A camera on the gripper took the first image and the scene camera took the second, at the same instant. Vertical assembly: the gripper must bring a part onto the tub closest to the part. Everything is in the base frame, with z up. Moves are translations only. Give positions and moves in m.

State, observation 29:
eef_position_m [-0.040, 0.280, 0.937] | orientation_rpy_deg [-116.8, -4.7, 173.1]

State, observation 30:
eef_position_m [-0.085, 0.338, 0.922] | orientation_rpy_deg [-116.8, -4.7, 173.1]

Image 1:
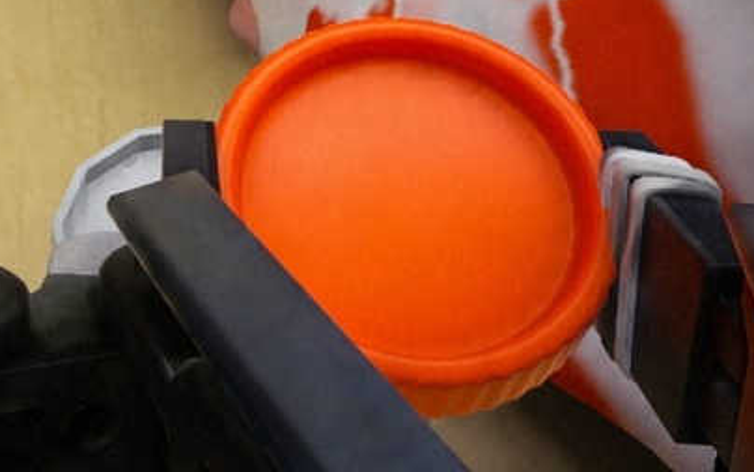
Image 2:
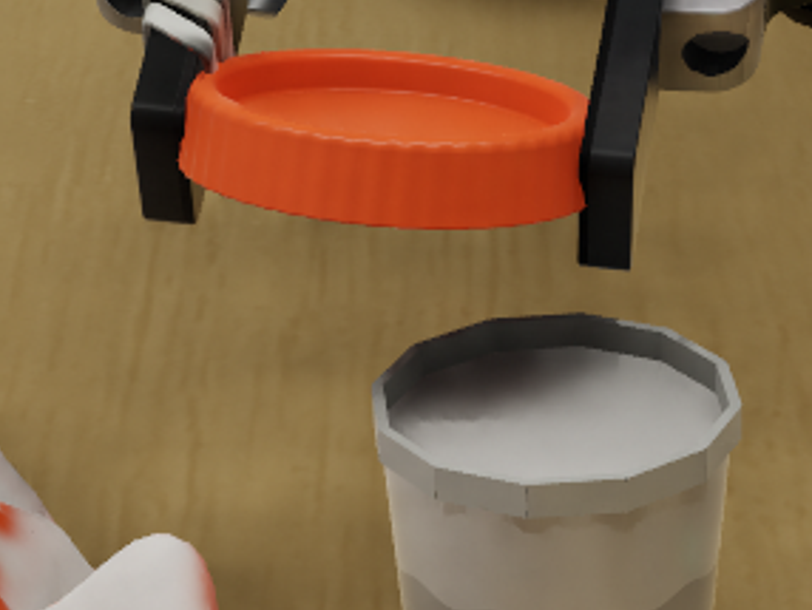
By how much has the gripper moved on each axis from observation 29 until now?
[-0.045, 0.058, -0.015]
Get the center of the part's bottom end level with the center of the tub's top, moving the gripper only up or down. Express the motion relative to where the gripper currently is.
[0.000, 0.000, -0.023]
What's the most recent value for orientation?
[-116.8, -4.7, 173.1]
